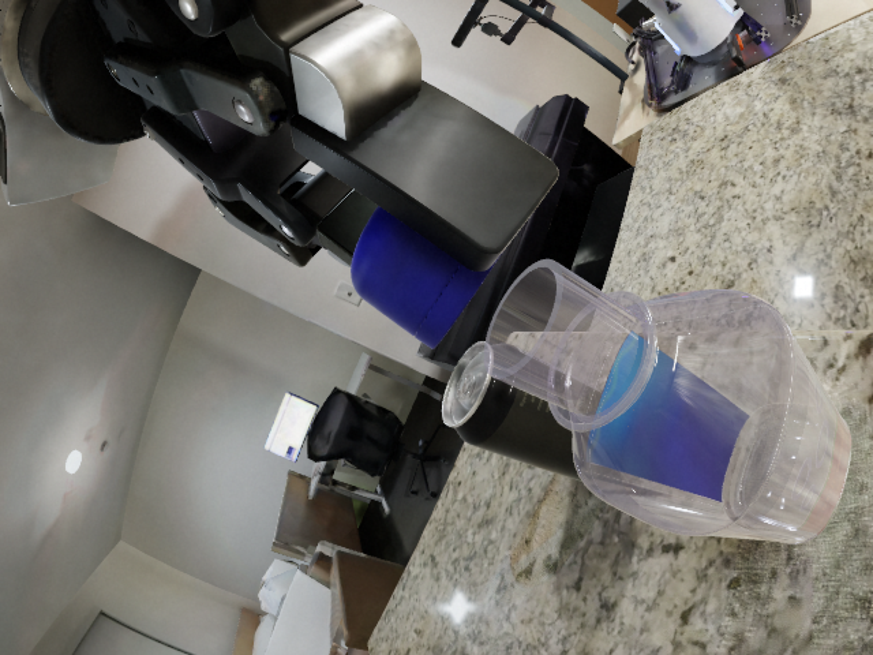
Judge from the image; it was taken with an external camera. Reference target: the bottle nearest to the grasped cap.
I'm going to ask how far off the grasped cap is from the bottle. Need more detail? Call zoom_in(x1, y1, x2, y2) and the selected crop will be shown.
zoom_in(340, 110, 660, 430)
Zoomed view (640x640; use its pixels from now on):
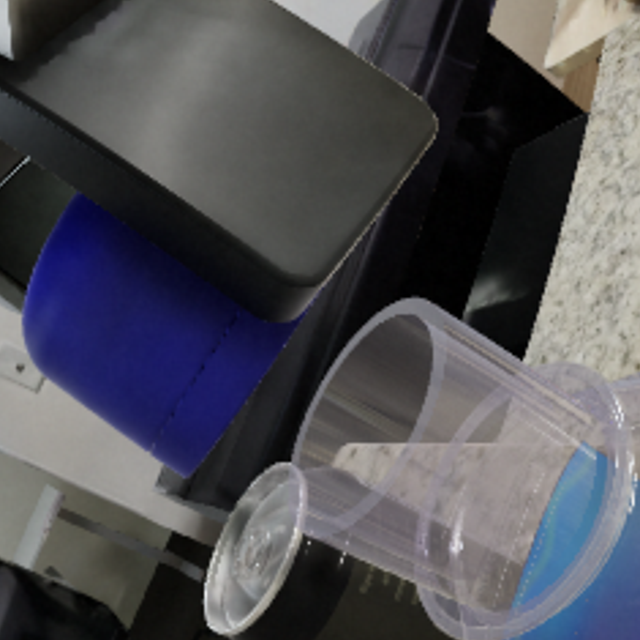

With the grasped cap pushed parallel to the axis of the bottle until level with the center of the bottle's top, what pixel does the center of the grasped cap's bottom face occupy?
[367, 389]

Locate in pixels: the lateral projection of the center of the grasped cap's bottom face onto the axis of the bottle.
[270, 366]

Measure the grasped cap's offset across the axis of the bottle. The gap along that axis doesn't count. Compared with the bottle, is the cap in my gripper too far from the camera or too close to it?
It's too far from the camera.

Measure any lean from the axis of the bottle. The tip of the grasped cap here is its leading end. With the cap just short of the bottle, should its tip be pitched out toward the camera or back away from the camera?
Back away from the camera

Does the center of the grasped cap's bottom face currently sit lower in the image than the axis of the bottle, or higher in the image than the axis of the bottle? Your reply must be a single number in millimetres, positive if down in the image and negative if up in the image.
-2.4

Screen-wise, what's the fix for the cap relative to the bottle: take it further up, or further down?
Take it further down on the screen.

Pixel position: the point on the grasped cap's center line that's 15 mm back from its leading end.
[144, 251]

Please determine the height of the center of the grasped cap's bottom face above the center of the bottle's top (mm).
10.2

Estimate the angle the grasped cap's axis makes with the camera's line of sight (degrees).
88

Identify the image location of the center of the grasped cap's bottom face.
[279, 341]

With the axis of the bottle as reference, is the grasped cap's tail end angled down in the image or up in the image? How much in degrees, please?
6 deg up

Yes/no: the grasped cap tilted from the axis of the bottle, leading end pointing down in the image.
Yes

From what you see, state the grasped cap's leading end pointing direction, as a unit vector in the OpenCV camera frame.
[0.83, 0.56, 0.01]

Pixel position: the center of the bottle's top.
[359, 413]

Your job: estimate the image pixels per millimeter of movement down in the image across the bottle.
10.5
